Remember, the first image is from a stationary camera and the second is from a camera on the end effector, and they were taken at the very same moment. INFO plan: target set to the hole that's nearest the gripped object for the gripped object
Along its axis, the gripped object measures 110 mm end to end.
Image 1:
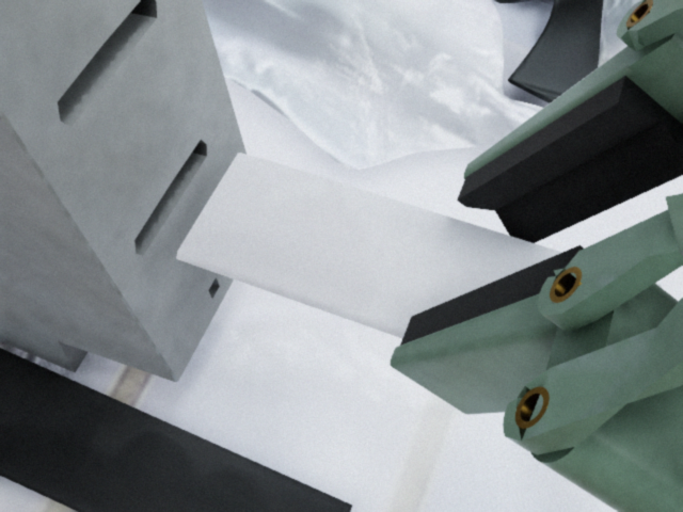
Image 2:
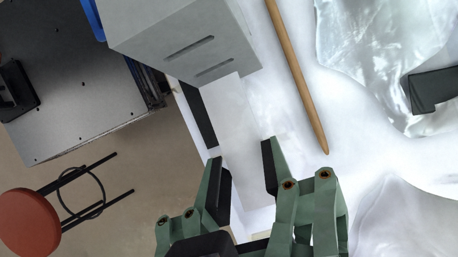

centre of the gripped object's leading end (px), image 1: (209, 203)
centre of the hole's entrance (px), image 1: (172, 195)
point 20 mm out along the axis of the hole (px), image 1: (241, 213)
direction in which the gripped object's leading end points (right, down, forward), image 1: [-0.93, -0.31, 0.20]
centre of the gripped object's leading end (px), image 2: (217, 80)
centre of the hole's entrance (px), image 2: (213, 68)
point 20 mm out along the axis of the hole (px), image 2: (221, 90)
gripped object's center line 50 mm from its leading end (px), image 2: (238, 136)
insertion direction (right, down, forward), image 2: [-0.33, -0.94, 0.13]
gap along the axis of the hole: 11.1 mm
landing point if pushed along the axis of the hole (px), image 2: (212, 67)
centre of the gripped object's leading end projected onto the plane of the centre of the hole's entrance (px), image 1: (172, 193)

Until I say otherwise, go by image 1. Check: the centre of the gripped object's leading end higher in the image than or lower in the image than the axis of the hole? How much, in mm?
higher, 0.6 mm

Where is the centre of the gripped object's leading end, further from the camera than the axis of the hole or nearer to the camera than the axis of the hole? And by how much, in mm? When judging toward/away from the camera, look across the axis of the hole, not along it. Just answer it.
nearer, 0.6 mm

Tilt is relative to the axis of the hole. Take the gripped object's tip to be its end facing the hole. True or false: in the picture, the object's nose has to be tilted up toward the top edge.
False

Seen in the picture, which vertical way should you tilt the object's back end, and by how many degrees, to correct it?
Up, 3°

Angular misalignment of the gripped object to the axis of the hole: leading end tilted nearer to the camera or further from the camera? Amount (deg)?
nearer, 4 degrees

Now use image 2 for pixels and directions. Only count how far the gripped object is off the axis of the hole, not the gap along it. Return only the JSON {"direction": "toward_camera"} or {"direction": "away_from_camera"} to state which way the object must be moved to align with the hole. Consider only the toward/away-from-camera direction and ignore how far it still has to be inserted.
{"direction": "away_from_camera"}

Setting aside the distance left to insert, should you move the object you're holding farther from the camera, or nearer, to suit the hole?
Farther
